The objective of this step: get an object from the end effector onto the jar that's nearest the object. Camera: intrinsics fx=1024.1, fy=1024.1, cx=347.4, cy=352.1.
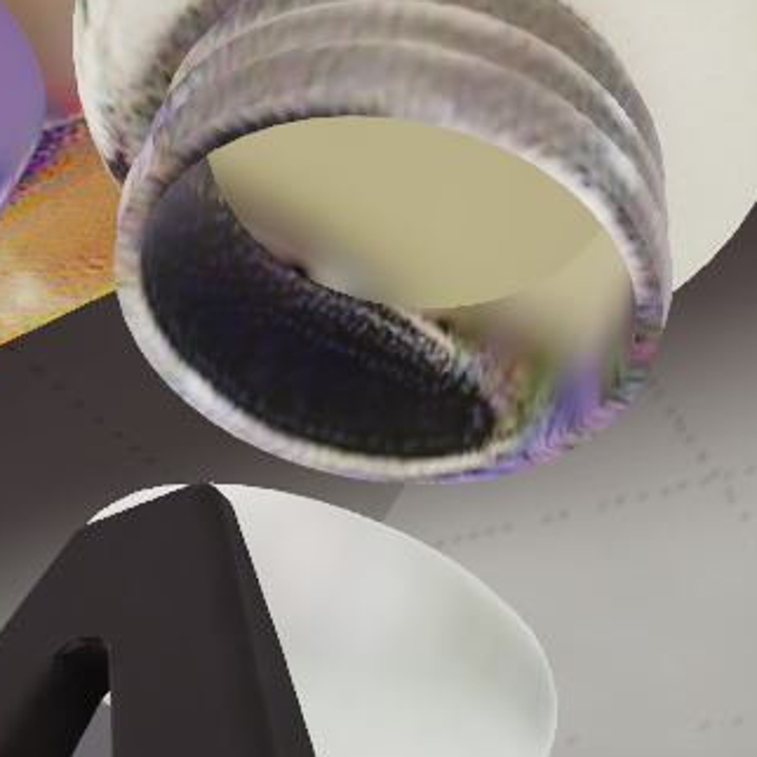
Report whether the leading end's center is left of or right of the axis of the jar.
Left
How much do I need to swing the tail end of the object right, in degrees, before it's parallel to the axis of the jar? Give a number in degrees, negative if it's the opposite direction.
+8
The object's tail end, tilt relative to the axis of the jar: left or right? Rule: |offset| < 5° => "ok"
Left
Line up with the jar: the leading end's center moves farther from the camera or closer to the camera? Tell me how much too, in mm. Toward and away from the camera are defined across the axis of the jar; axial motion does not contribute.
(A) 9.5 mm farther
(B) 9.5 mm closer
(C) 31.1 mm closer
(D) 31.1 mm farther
C
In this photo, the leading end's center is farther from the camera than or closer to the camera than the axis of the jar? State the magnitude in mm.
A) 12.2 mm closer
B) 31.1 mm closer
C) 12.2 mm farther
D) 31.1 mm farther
D
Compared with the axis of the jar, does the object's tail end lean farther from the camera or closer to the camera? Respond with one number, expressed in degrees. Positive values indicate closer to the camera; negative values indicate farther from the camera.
-6
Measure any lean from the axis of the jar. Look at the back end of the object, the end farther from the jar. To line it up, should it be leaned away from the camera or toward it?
Toward it
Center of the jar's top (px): (380, 325)
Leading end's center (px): (322, 596)
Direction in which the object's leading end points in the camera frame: [0.30, -0.76, 0.57]
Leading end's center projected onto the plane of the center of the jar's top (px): (338, 514)
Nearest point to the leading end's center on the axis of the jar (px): (364, 415)
